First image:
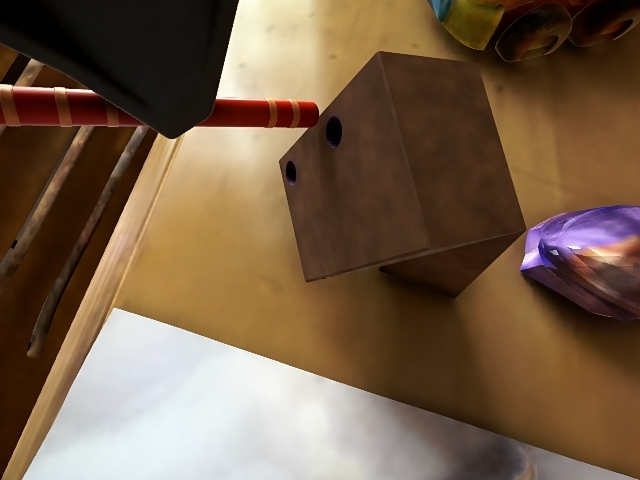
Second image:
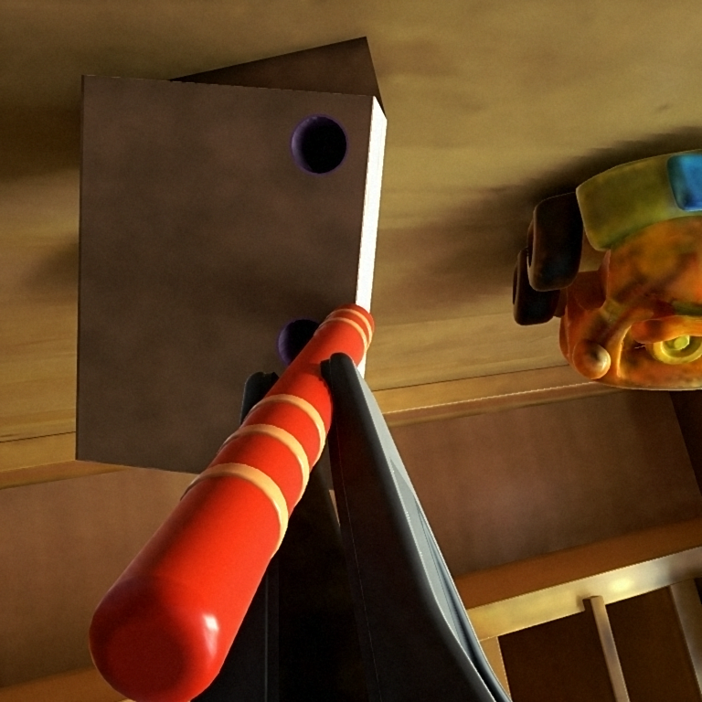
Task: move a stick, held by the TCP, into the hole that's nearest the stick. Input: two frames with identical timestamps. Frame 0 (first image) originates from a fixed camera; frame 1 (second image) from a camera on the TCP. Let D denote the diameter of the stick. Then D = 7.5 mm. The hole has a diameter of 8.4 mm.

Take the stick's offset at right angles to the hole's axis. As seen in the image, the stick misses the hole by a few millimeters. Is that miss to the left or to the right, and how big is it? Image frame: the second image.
To the right, 7.9 mm
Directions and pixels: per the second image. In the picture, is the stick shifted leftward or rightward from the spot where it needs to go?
It's shifted rightward.
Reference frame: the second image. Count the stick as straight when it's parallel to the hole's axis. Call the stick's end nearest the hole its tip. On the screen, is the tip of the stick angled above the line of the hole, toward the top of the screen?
Yes
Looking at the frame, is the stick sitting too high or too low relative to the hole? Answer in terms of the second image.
Too high
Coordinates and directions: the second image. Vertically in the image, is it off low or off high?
High
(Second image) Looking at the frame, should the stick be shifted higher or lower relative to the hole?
Lower
